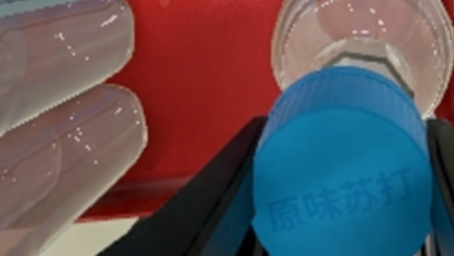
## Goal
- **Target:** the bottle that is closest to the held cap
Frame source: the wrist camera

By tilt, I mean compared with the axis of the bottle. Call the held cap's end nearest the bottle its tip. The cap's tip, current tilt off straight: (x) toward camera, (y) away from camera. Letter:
x
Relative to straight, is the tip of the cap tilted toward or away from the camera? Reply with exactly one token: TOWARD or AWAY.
TOWARD
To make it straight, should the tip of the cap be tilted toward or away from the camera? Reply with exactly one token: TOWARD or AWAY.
AWAY
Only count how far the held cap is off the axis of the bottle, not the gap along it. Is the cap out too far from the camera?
Yes
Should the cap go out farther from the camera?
No
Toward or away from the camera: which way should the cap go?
Toward the camera
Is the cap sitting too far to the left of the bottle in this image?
Yes
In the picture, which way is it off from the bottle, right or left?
left
